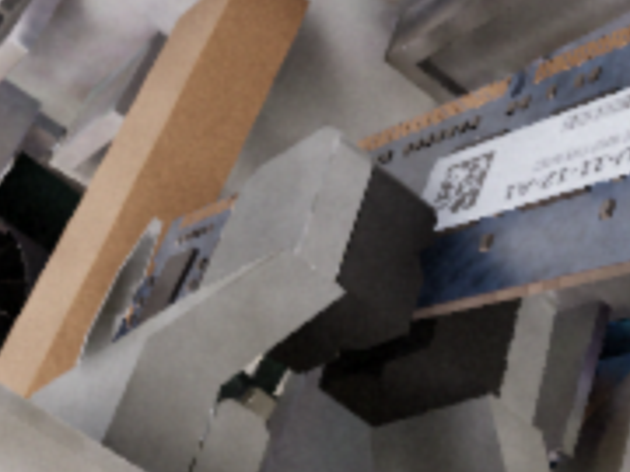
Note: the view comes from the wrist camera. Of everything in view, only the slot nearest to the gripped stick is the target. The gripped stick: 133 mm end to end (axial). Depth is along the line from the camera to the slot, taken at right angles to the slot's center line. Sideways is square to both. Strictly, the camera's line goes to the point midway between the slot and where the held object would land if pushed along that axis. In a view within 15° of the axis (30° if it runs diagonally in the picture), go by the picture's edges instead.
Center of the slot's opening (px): (116, 306)
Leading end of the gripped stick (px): (136, 301)
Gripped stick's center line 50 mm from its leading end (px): (323, 239)
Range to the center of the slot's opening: 20.6 cm
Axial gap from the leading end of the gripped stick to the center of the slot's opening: 11 mm
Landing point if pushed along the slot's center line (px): (108, 315)
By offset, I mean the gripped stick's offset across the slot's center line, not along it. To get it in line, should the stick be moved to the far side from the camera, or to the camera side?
To the far side from the camera, 2 mm.
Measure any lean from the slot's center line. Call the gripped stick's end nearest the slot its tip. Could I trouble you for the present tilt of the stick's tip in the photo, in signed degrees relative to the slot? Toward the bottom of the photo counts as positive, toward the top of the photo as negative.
-4°
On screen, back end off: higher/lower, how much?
Lower, 4°
